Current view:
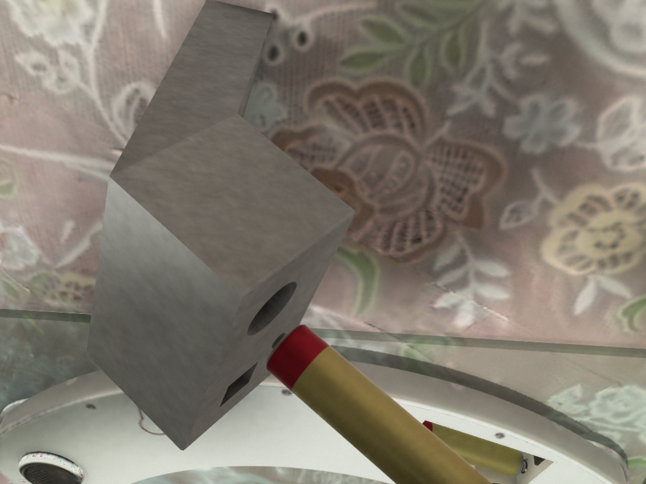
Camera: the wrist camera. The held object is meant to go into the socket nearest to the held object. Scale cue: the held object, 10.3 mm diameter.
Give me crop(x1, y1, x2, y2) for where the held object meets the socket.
crop(220, 204, 500, 484)
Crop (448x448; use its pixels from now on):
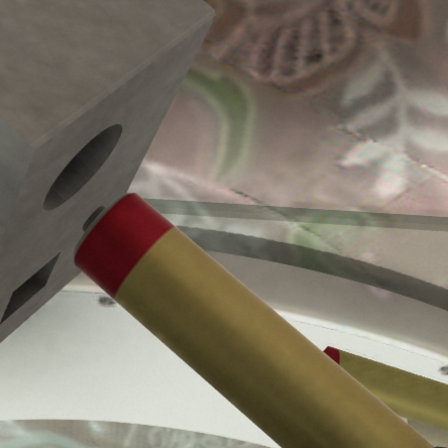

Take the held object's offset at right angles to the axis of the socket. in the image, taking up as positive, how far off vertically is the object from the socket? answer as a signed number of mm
-3 mm

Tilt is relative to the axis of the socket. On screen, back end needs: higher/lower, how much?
Lower, 2°

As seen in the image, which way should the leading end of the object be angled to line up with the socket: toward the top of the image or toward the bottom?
top

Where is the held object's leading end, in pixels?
(92, 217)

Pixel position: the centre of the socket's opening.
(83, 167)

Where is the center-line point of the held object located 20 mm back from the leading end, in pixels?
(232, 338)

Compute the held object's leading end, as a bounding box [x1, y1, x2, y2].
[63, 184, 120, 250]

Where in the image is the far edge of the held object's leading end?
(98, 222)

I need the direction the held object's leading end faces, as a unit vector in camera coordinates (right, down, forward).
[-0.76, -0.61, 0.24]

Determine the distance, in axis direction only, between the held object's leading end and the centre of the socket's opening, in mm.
5

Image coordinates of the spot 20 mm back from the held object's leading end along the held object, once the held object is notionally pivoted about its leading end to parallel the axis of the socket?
(229, 342)

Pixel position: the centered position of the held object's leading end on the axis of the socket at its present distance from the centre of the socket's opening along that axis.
(113, 194)

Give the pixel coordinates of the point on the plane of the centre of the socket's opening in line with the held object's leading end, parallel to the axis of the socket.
(62, 189)
